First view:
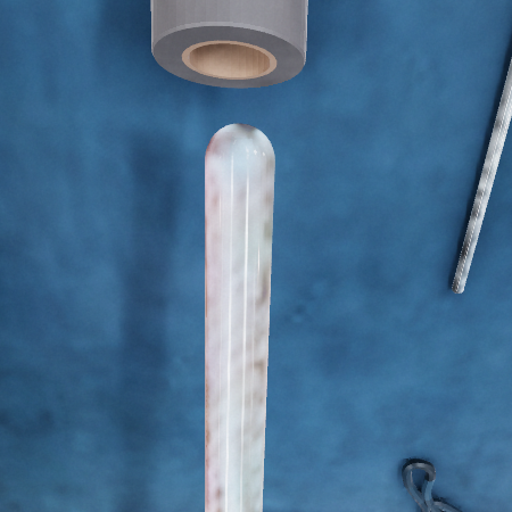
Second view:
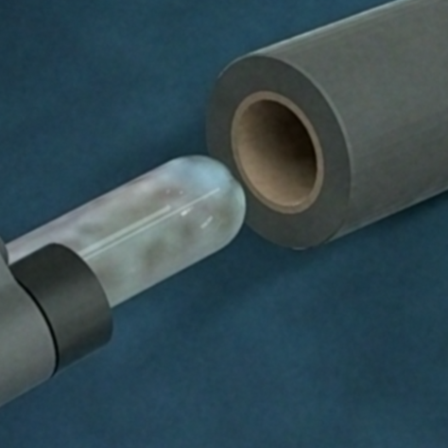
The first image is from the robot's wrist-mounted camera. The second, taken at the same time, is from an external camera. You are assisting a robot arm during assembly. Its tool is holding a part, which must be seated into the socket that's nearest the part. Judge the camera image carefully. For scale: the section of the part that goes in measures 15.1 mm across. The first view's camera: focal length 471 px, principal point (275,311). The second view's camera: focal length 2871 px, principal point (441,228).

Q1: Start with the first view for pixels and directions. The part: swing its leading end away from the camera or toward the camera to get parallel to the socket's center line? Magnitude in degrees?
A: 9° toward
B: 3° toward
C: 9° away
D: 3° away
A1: C
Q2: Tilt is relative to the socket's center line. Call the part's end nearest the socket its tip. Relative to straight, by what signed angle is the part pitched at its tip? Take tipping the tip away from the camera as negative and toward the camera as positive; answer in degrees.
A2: +9°
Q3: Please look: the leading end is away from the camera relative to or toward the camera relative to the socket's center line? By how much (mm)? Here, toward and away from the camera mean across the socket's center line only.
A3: 0 mm
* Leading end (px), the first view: (240,123)
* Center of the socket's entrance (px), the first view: (229,61)
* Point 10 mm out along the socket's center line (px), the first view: (229,111)
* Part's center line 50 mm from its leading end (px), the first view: (236,345)
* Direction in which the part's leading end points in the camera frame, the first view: [0.04, -0.96, -0.26]
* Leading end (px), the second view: (232,186)
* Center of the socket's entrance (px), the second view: (276,152)
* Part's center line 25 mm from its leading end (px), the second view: (106,251)
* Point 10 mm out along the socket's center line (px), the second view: (231,170)
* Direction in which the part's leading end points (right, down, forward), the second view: [0.69, -0.39, 0.60]
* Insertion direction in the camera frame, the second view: [0.65, -0.29, 0.70]
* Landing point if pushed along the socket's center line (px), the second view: (287,163)
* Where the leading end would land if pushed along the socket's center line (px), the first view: (241,62)
